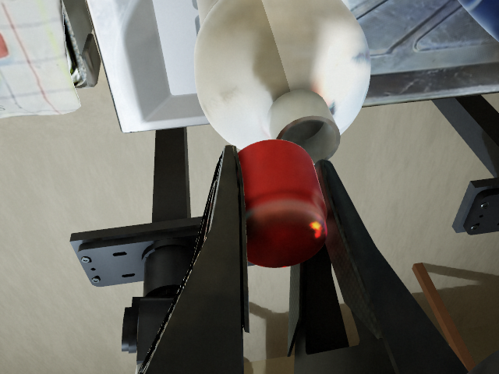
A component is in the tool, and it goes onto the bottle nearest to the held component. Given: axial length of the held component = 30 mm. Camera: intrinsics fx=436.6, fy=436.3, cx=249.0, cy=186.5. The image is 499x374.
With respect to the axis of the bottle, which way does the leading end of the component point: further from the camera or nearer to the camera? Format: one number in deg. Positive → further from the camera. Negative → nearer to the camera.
0
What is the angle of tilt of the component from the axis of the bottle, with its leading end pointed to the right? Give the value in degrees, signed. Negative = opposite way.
3
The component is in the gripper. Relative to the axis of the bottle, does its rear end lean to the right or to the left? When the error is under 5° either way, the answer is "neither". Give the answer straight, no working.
neither
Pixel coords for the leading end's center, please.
(269,171)
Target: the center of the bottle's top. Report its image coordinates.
(307,144)
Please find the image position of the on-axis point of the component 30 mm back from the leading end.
(282,244)
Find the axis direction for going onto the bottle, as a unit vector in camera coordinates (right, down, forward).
[-0.13, -0.68, 0.73]
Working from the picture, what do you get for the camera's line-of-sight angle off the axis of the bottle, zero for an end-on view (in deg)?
40°
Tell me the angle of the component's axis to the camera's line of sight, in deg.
43°
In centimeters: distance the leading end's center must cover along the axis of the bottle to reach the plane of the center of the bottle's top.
0.8 cm
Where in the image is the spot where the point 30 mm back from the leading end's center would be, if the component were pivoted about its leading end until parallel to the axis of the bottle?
(287,243)
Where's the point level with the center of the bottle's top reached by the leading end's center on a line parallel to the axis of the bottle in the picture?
(265,155)
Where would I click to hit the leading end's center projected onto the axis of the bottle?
(313,159)
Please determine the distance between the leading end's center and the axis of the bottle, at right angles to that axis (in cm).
1.5 cm
